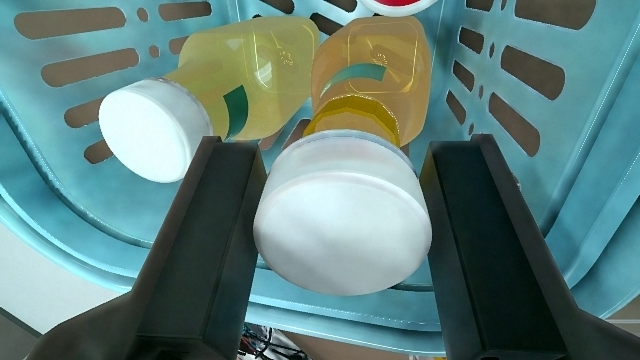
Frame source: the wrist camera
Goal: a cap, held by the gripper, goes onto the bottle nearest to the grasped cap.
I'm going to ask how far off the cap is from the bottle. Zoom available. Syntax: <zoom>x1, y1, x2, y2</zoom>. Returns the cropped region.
<zoom>230, 20, 480, 270</zoom>
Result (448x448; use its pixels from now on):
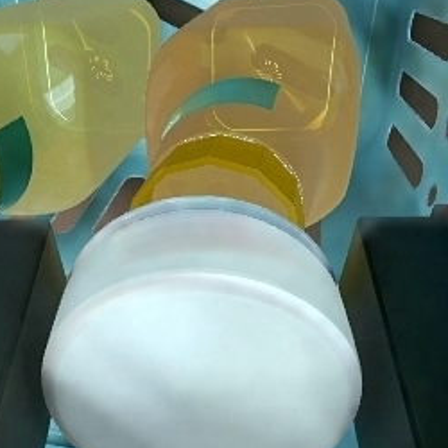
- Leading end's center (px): (199, 316)
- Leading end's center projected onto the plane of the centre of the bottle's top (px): (223, 237)
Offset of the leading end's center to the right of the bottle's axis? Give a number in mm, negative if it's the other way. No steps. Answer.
1.9
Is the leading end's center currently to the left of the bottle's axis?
No
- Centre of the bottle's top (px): (210, 243)
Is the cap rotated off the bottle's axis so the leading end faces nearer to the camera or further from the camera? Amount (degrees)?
1° nearer
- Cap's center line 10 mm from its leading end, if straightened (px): (185, 360)
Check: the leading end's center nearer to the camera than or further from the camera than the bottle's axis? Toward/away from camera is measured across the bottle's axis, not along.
Nearer
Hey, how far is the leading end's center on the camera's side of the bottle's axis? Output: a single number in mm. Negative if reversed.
2.1
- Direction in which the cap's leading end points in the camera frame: [0.07, -0.59, 0.80]
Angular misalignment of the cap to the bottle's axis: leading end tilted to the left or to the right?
Left
